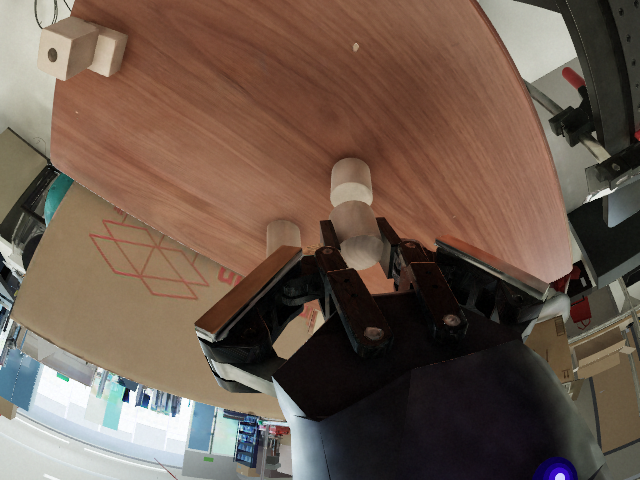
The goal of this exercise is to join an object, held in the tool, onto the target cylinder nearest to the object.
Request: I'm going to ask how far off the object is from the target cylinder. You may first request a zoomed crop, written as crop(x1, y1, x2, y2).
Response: crop(280, 150, 420, 290)
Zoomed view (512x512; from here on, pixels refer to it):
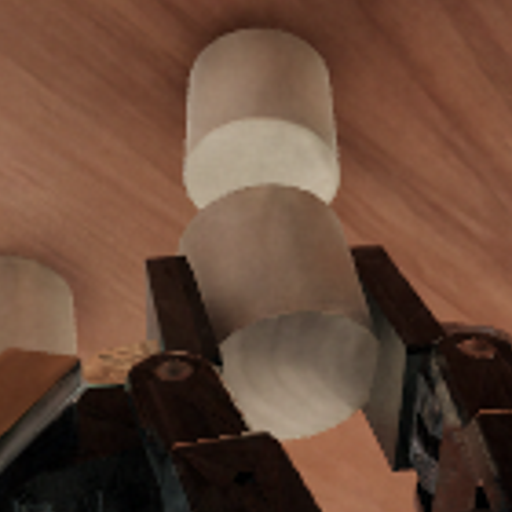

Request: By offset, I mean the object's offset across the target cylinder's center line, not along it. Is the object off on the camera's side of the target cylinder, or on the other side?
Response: the camera's side

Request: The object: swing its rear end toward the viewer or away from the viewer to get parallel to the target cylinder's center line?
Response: away

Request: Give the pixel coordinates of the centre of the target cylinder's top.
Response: (262, 179)

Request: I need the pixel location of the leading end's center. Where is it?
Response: (260, 250)

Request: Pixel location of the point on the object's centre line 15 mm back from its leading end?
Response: (276, 310)

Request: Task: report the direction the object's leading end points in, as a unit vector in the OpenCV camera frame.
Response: [-0.09, -0.70, 0.71]

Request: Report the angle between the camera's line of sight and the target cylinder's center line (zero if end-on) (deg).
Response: 42.4

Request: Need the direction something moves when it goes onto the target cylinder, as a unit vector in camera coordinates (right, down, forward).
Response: [0.06, -0.77, 0.63]

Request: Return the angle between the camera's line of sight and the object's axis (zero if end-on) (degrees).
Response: 41.4

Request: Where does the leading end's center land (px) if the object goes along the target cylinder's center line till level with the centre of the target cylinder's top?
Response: (259, 172)

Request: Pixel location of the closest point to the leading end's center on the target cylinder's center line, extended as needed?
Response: (263, 258)

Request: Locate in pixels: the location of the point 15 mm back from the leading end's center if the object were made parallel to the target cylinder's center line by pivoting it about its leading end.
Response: (262, 318)
